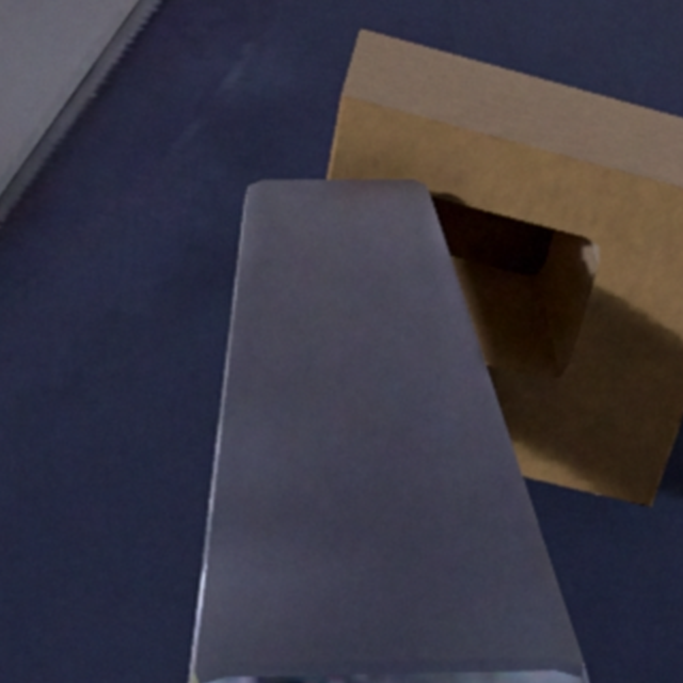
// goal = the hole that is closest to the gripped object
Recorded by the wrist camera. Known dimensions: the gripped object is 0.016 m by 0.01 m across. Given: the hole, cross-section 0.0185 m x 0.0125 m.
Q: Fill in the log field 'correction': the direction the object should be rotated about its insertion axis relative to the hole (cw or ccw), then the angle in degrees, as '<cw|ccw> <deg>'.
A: cw 13

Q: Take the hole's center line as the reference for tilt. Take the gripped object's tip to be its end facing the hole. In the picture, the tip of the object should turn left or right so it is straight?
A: right

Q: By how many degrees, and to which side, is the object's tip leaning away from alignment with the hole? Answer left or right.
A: 4 degrees, left

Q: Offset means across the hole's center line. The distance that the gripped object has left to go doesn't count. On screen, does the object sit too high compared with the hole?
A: Yes

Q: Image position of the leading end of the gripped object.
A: (338, 242)

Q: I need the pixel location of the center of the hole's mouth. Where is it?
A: (487, 290)

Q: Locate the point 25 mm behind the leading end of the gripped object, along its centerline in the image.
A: (346, 322)

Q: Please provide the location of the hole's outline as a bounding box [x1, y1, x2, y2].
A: [374, 189, 605, 384]

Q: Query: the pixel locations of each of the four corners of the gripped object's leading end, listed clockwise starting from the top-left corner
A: (243, 178), (430, 176), (427, 302), (250, 304)

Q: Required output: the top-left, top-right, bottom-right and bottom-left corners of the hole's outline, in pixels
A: (405, 189), (605, 242), (563, 384), (374, 336)

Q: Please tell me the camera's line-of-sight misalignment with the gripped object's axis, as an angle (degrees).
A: 12

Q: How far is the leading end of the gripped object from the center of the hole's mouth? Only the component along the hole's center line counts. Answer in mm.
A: Hard to tell when looking along the axis: roughly 0 to 13 mm. A look from the side would help.

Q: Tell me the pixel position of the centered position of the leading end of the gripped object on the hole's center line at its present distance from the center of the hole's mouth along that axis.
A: (488, 301)

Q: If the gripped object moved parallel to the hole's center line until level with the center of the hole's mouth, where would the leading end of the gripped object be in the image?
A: (340, 232)
